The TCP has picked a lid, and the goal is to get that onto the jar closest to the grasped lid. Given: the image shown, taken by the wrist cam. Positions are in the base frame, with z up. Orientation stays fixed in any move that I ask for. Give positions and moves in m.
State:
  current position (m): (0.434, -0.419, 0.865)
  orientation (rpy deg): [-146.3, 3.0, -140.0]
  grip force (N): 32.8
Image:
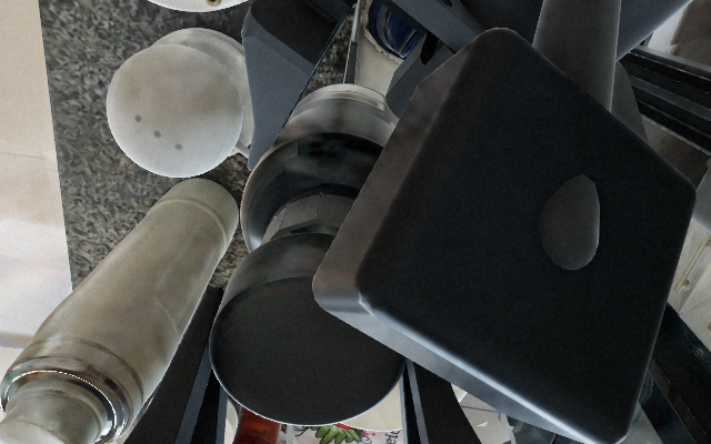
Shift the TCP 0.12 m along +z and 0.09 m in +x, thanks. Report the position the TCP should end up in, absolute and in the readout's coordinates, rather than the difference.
(0.524, -0.419, 0.985)
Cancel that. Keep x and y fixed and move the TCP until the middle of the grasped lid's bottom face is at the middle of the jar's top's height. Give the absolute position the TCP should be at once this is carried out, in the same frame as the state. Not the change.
(0.434, -0.419, 0.856)
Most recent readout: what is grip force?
32.8 N
